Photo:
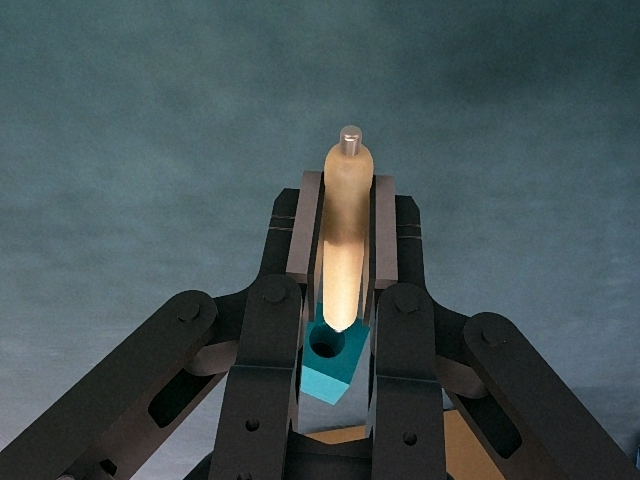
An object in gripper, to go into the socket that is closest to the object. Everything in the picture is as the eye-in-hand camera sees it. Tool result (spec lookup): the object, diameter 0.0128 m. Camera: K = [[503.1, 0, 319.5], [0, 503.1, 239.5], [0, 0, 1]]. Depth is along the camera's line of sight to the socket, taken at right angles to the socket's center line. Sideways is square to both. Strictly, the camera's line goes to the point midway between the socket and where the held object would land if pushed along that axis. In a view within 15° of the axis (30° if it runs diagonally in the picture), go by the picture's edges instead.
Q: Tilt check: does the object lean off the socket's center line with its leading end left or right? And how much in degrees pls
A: right, 9°
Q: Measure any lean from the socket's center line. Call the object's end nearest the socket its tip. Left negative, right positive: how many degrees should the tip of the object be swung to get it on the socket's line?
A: -9°
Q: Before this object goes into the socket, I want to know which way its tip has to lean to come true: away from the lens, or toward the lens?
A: Away from the lens
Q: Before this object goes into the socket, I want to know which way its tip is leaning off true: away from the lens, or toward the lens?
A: Toward the lens
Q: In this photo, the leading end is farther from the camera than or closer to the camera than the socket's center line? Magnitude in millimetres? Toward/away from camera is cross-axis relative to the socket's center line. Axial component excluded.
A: farther, 5.2 mm
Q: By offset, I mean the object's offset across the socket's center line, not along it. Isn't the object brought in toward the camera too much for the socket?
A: No
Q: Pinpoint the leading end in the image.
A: [338, 329]
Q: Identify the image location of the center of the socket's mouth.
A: [327, 339]
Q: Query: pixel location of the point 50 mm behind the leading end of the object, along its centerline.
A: [343, 252]
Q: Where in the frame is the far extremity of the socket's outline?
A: [334, 323]
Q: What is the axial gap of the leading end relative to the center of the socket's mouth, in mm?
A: 1.9 mm
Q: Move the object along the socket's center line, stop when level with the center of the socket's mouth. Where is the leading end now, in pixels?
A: [338, 330]
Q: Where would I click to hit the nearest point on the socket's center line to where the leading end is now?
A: [327, 338]
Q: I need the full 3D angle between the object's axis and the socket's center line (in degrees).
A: 14°
